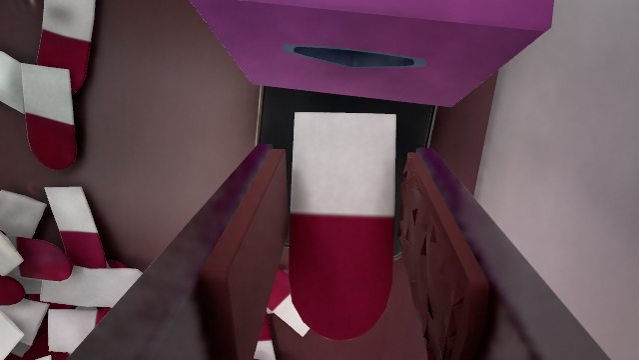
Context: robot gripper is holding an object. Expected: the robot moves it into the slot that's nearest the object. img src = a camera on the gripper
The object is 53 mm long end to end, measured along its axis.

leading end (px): (344,114)
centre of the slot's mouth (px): (353,59)
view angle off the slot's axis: 68.2°
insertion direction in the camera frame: [0.13, -0.99, 0.04]
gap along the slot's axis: 13.4 mm
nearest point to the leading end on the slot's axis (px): (345,114)
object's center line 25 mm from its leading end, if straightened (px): (331,218)
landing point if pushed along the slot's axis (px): (352,59)
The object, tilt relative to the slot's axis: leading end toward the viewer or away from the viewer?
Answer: toward
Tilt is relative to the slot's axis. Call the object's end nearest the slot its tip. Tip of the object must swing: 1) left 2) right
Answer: 2
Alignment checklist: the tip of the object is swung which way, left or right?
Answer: left
